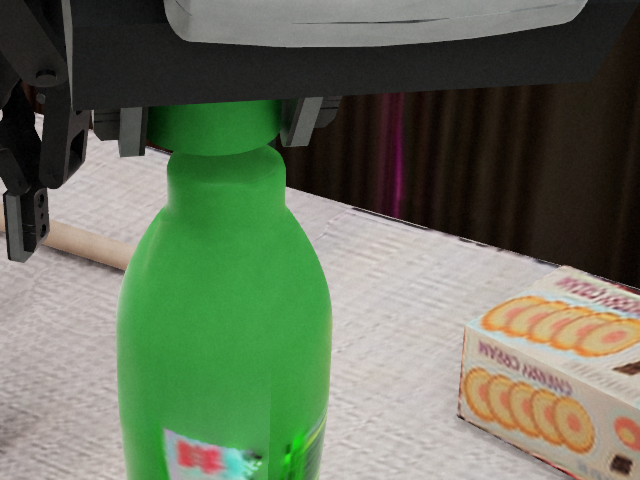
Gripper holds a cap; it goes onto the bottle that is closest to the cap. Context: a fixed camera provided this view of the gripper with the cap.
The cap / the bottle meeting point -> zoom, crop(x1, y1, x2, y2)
crop(100, 30, 370, 300)
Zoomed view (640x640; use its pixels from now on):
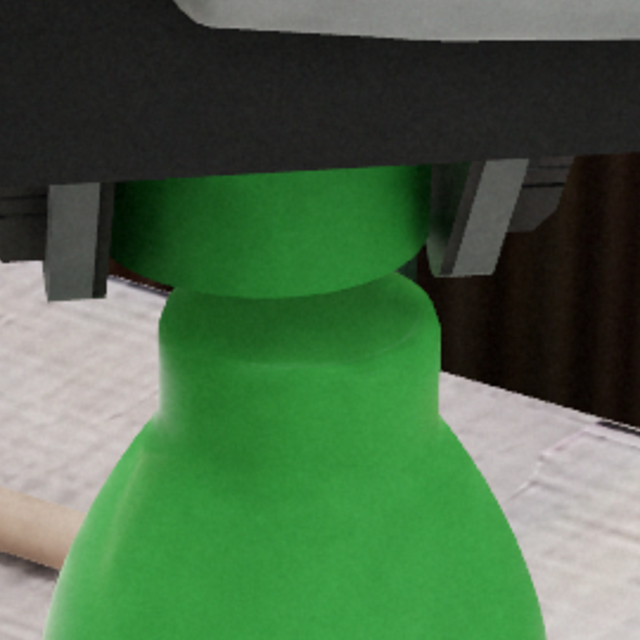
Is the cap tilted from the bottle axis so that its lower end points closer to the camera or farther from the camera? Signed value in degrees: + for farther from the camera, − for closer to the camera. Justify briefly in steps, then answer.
Lower end at (261, 220)
10 mm back along its center line: (261, 143)
If it were straight, that would be at (261, 143)
The difference has a component of 0.6 px closer to the camera
At about 3.44 px/mm, that's 0.6 / 3.44 = 0.2 mm
Its rear end leans asin(0.2 / 10) = 1° that way, so its lower end points farther from the camera
Answer: 1
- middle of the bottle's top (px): (300, 310)
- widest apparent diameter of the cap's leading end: 338 px
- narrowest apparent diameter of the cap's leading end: 147 px
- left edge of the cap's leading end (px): (91, 218)
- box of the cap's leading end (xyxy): [91, 149, 429, 297]
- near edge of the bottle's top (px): (300, 374)
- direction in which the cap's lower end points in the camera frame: [-0.04, 0.86, 0.51]
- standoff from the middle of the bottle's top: 11.3 mm
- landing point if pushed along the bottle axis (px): (260, 306)
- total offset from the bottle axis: 4.8 mm
